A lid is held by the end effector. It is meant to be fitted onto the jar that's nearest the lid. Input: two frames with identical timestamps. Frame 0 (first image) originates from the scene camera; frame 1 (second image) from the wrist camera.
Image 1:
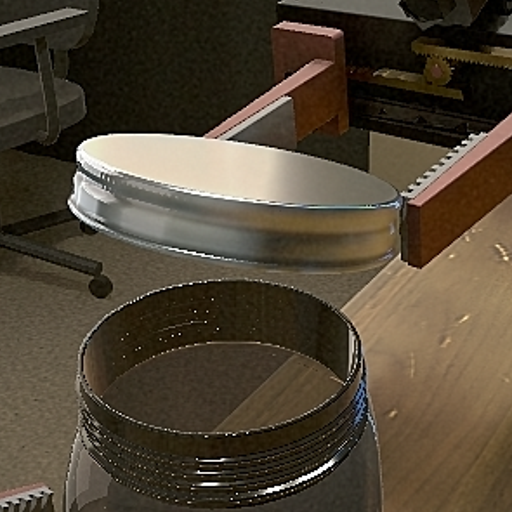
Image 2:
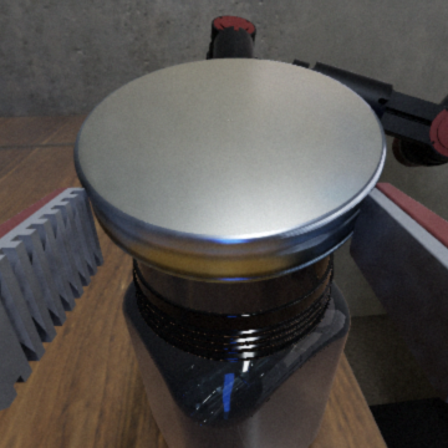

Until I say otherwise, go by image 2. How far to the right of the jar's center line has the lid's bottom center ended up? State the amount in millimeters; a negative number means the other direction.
0.3

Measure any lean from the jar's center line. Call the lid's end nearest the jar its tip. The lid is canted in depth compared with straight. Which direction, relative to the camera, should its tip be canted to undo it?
Toward the camera

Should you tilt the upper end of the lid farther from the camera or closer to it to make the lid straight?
farther

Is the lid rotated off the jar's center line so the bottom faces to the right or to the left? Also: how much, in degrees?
Right, 1.0°

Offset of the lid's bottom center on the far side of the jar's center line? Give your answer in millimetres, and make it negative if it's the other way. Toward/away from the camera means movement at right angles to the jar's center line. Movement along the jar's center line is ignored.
-7.5
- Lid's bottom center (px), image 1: (230, 224)
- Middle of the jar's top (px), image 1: (219, 347)
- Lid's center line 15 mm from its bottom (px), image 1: (239, 167)
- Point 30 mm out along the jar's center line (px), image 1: (212, 247)
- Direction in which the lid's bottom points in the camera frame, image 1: [-0.15, 0.96, 0.25]
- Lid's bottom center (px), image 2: (233, 166)
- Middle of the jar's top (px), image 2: (233, 238)
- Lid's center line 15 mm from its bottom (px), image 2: (232, 123)
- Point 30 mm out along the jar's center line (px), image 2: (232, 167)
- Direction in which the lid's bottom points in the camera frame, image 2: [0.02, 0.64, 0.77]
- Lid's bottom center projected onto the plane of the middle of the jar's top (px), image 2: (234, 250)
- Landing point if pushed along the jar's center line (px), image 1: (236, 334)

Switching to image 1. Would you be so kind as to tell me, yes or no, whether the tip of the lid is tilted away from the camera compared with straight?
No

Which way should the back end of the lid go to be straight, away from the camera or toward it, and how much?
Toward the camera, 11.8 degrees.
